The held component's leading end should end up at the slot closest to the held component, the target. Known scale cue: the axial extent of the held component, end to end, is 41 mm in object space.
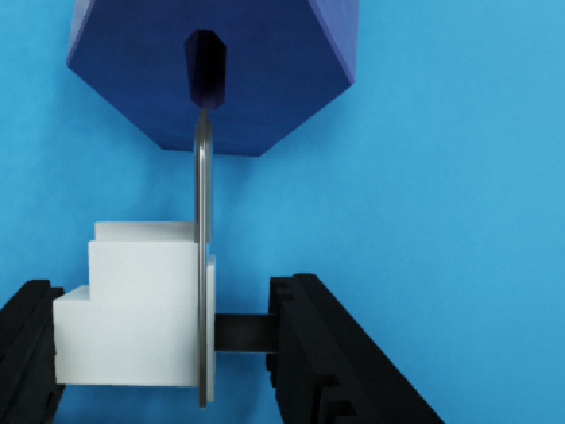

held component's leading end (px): (204, 109)
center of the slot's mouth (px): (206, 76)
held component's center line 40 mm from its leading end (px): (204, 381)
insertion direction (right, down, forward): [0.10, -0.98, 0.14]
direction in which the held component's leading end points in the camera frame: [0.00, -1.00, -0.09]
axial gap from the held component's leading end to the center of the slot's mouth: 4 mm
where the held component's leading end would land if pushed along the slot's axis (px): (206, 85)

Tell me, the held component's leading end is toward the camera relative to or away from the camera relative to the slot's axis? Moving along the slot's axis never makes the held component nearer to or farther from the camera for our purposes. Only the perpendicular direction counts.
away

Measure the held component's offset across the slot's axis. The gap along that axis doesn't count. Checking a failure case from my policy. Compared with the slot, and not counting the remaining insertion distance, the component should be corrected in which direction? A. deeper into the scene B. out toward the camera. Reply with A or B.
B

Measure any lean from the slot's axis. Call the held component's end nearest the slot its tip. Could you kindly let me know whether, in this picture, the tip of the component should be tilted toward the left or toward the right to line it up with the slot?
The tip should be tilted toward the right.

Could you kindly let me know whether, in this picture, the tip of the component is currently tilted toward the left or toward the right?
The tip is tilted toward the left.

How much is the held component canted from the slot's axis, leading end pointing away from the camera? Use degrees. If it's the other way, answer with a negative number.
-13

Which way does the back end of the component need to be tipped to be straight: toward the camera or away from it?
The back end needs to be tipped toward the camera.
